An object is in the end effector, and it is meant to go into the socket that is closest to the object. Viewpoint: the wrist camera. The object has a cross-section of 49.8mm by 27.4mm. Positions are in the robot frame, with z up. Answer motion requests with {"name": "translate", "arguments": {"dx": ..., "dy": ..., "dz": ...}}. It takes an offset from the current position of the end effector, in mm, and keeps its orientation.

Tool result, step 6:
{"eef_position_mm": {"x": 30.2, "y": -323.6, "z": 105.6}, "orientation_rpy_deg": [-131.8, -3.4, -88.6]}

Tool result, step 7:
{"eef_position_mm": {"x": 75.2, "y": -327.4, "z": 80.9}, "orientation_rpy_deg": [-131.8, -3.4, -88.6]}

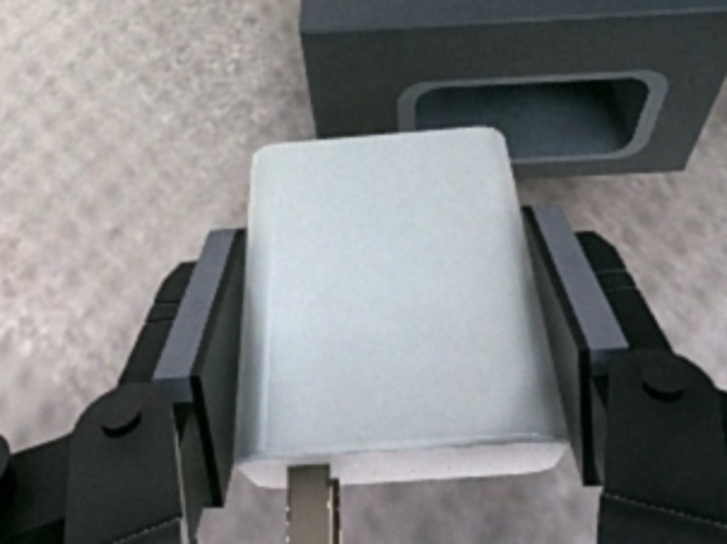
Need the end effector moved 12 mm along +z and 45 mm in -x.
{"name": "translate", "arguments": {"dx": -45.0, "dy": 0.0, "dz": 12.0}}

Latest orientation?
[-131.8, -3.4, -88.6]
